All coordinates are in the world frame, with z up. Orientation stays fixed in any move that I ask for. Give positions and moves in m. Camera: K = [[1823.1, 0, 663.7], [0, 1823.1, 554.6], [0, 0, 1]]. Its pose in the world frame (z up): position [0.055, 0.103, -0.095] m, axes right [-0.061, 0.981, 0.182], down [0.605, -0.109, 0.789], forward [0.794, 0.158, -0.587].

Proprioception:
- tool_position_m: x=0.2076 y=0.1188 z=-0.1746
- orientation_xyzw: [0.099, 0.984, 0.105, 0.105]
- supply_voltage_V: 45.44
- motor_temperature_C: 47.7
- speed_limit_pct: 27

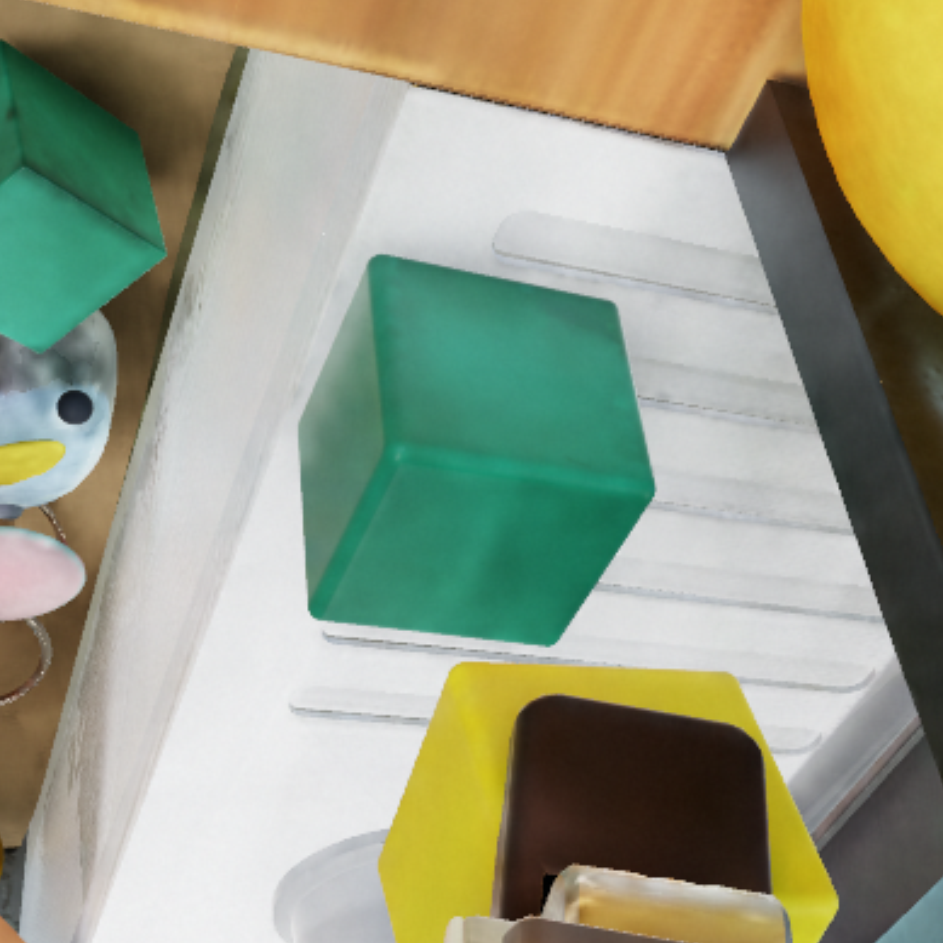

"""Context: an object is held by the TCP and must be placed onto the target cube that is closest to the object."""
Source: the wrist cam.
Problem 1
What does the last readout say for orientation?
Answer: [0.099, 0.984, 0.105, 0.105]
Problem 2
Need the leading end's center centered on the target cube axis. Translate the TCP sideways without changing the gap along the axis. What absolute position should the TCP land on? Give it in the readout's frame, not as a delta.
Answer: x=0.2076 y=0.1151 z=-0.1746
